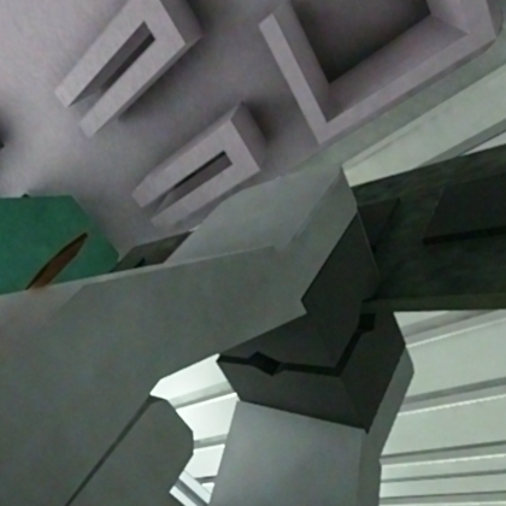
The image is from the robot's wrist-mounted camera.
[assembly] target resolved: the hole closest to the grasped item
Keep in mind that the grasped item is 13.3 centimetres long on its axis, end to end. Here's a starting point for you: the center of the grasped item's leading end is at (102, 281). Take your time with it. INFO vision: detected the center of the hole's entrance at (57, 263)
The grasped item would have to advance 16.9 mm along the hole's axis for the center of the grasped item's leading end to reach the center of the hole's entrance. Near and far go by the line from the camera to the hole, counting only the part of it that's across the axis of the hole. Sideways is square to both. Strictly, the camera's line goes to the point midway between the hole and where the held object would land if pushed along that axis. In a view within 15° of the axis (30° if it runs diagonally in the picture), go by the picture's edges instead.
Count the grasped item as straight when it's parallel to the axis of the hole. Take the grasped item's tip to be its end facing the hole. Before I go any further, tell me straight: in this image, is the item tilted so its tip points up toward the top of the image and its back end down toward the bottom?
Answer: Yes

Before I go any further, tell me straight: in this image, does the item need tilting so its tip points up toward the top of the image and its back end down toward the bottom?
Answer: No

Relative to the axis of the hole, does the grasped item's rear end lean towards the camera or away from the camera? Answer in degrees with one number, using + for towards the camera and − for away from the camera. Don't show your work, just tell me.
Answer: 3.9

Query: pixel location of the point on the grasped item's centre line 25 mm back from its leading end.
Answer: (160, 271)

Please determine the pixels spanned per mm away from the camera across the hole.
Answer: 2.8

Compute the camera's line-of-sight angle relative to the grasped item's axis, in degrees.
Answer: 32.8

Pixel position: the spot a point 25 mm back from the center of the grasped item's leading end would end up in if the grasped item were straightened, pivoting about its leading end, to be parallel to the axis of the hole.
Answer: (159, 257)

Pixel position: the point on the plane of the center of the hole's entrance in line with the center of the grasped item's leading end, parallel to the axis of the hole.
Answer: (74, 294)
